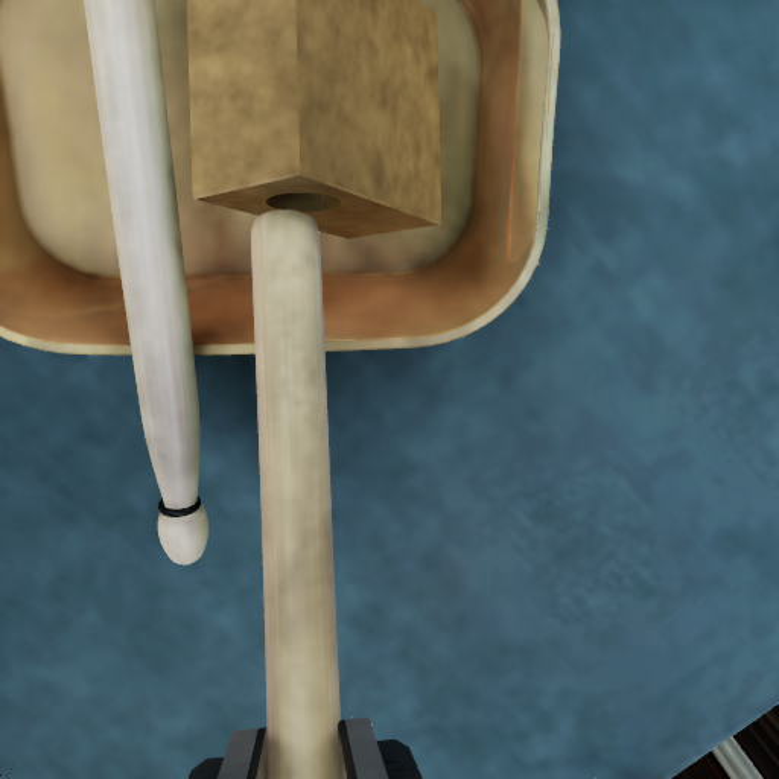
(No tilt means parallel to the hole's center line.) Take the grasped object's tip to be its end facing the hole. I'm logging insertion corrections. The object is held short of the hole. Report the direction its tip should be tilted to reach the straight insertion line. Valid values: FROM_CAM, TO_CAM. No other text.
TO_CAM
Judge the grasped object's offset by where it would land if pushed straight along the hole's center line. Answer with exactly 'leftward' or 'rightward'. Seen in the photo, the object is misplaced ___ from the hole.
leftward
